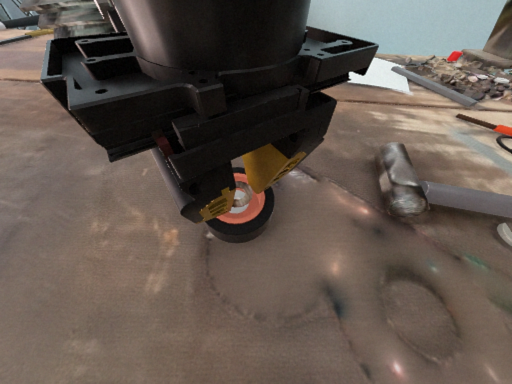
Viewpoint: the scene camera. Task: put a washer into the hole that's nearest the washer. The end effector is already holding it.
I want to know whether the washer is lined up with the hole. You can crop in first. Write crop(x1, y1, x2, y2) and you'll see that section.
crop(190, 150, 290, 250)
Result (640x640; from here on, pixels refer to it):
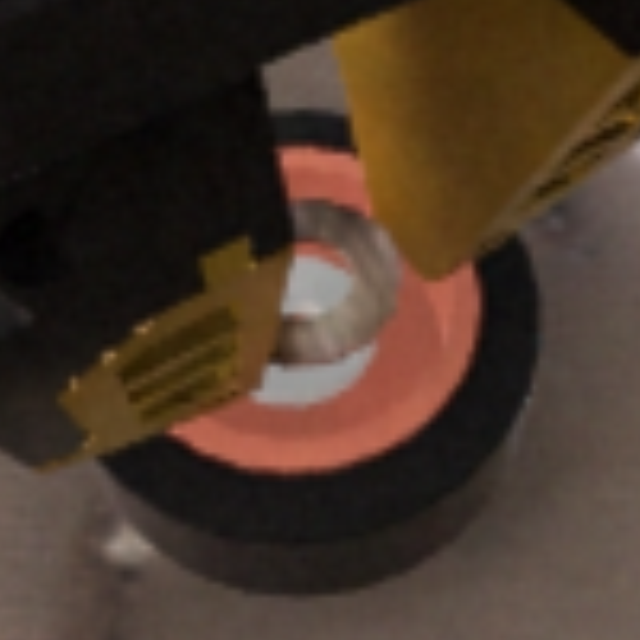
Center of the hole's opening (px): [295, 291]
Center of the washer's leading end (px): [304, 283]
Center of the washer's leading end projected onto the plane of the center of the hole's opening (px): [306, 299]
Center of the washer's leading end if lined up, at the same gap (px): [294, 276]
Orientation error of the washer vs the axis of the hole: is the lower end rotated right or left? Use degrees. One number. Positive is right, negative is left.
0
